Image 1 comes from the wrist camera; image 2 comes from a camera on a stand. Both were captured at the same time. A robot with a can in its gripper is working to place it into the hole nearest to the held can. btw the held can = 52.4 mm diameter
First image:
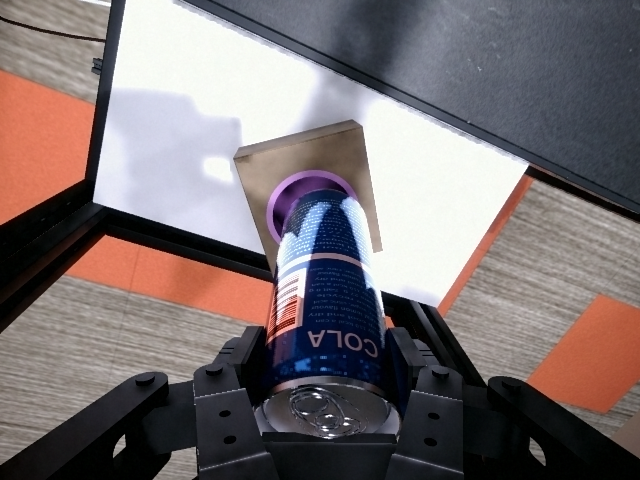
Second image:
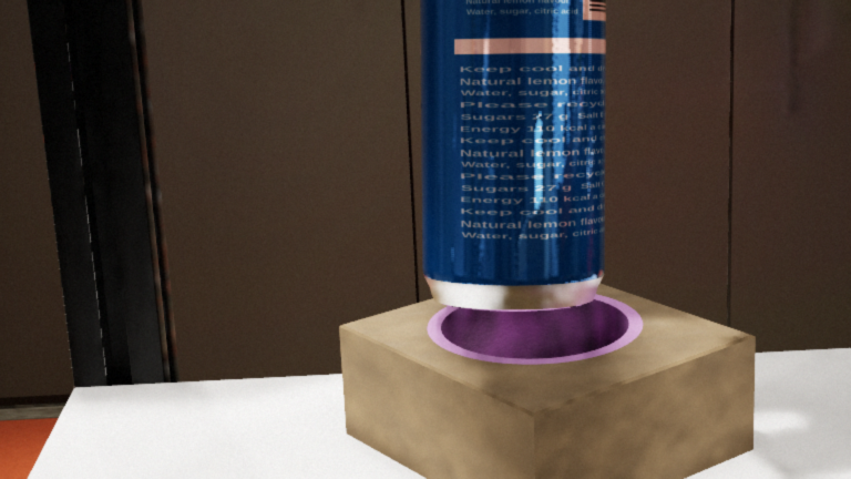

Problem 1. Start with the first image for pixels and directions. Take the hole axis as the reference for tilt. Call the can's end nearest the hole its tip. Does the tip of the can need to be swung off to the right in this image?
No.
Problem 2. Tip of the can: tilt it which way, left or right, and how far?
8.4° to the left
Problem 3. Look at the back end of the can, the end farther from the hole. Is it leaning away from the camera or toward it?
Away
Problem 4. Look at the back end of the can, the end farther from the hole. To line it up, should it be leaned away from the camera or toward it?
Toward it
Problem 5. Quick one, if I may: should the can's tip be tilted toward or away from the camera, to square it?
Away
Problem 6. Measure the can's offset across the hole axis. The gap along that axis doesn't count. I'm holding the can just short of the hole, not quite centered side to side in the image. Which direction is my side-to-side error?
Rightward.
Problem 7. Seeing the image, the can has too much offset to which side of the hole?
The right
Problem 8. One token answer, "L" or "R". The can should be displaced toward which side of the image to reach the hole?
L
